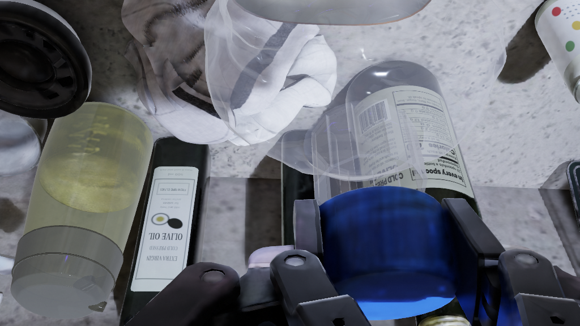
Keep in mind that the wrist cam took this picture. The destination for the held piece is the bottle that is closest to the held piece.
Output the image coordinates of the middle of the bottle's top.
[370, 190]
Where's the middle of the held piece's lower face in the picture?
[375, 218]
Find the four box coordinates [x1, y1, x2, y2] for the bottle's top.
[314, 153, 426, 222]
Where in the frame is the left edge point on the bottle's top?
[313, 198]
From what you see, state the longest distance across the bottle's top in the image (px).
114
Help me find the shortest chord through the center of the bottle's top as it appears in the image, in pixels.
68
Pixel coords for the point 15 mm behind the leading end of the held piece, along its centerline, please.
[380, 262]
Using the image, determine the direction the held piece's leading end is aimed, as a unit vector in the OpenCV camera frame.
[-0.01, -0.83, 0.56]
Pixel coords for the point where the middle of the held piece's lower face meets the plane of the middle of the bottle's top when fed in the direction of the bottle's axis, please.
[372, 200]
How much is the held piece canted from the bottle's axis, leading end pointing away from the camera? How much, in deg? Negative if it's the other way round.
-7
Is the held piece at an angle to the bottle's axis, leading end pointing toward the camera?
Yes
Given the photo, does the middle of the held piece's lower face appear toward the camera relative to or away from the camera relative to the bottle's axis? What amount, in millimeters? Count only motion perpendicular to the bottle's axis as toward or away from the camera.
5.4 mm away
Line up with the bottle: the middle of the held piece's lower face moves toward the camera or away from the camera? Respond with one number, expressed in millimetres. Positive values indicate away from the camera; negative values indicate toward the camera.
-5.4
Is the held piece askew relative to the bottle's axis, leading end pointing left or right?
Right
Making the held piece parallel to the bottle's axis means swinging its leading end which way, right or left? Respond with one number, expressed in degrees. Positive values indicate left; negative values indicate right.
2
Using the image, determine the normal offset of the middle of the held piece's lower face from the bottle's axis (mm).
5.4
